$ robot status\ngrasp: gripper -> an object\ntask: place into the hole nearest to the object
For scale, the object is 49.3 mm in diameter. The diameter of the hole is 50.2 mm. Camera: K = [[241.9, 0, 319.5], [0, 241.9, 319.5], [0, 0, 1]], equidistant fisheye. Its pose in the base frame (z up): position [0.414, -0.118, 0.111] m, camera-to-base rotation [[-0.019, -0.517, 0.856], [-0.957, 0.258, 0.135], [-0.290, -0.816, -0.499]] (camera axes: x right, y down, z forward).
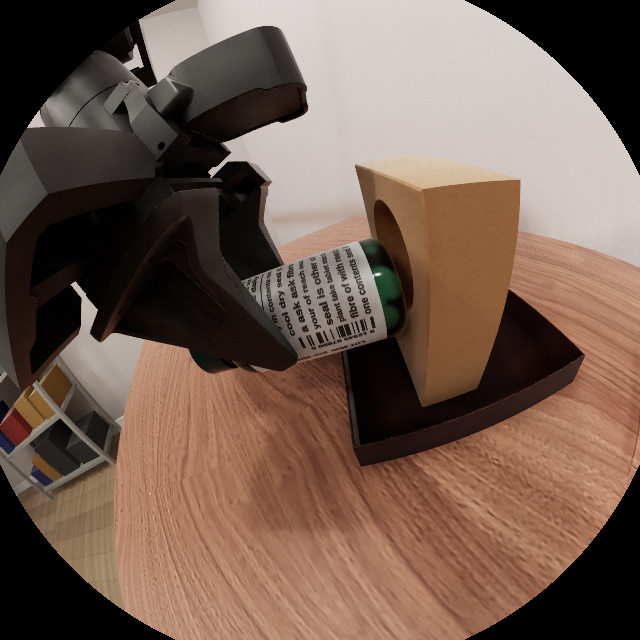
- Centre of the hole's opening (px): [391, 255]
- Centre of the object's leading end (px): [392, 283]
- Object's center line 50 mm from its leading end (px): [295, 313]
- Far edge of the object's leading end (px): [385, 283]
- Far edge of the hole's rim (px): [382, 260]
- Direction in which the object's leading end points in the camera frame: [0.95, -0.28, -0.15]
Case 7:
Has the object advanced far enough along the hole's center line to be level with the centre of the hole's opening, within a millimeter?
Yes
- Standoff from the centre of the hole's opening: 0.8 mm
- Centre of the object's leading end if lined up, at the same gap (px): [390, 255]
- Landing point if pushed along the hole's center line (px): [393, 283]
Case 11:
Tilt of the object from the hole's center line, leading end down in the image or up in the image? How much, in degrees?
Up, 2°
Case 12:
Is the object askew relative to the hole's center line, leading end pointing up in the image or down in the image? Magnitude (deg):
Up, 2°
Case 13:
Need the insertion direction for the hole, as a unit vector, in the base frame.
[0.00, -1.00, 0.00]
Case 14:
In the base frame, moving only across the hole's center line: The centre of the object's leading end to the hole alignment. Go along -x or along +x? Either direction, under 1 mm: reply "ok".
-x
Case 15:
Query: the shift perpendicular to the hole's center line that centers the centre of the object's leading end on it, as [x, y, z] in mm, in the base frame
[-6.2, 0.0, 16.6]
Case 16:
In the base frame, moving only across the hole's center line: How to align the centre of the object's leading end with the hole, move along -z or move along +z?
+z
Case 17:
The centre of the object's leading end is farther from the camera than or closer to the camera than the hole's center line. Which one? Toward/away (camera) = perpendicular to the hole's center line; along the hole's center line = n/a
Farther
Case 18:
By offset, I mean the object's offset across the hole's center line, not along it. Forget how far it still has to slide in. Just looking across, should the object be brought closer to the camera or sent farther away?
closer
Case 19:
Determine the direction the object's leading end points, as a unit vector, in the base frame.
[0.00, -1.00, 0.03]
